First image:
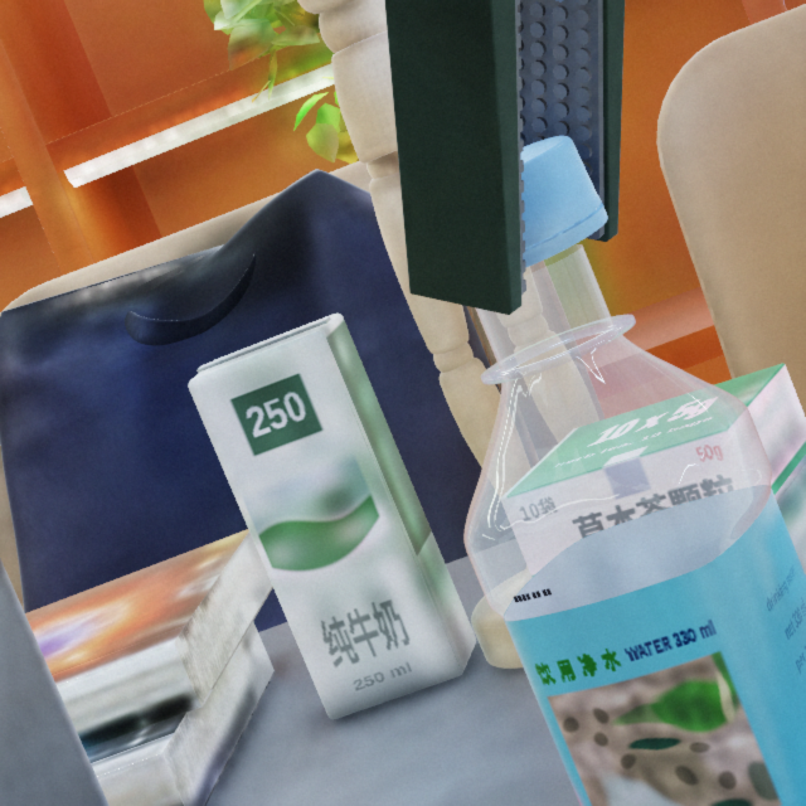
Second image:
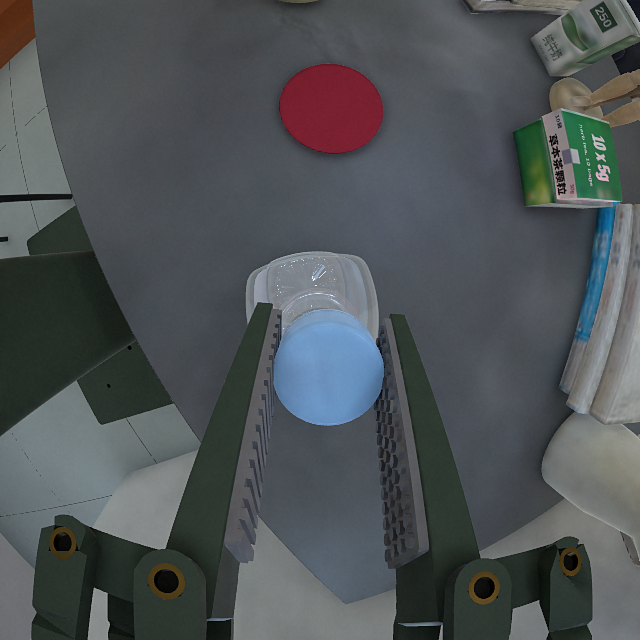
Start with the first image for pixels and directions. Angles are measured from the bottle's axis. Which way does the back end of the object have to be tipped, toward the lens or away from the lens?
Away from the lens

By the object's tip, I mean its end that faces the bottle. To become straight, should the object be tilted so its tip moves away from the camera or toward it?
It should be tilted so its tip moves toward the camera.

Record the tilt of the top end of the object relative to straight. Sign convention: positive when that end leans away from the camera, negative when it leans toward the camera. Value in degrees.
-2.6°

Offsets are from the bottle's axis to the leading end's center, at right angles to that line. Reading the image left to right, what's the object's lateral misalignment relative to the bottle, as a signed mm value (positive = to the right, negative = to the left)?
+3.7 mm

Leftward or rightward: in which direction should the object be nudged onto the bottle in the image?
Leftward

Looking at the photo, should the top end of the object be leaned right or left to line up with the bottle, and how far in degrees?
Right, 2.5°
